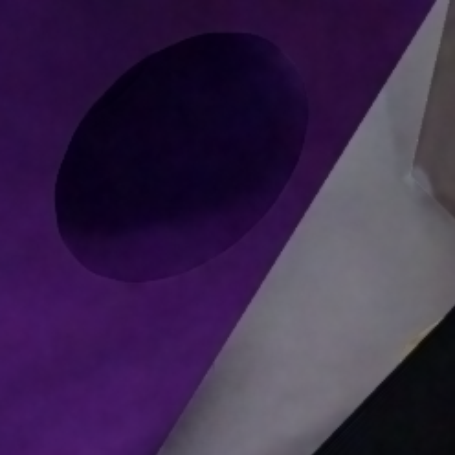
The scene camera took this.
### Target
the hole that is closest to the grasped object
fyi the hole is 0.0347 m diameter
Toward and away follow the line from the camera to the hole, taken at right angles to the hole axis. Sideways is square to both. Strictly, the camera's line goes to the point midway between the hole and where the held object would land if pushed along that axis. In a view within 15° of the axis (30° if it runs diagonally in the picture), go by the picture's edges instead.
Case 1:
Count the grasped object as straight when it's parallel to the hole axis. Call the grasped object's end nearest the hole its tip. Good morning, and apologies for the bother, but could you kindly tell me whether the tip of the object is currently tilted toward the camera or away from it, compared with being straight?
Away
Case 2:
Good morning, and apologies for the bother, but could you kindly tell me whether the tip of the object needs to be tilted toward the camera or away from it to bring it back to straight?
Toward
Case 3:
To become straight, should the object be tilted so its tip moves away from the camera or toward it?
It should be tilted so its tip moves toward the camera.
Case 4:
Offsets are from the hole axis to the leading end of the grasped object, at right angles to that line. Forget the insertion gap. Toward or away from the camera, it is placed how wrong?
Too far away from the camera
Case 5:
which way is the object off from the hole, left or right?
right
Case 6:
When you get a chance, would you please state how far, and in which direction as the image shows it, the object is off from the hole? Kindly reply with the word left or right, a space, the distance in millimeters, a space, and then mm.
right 6 mm
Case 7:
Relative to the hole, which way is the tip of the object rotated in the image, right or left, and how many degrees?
Left, 13 degrees
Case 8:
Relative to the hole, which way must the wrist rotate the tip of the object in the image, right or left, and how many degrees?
Right, 13 degrees
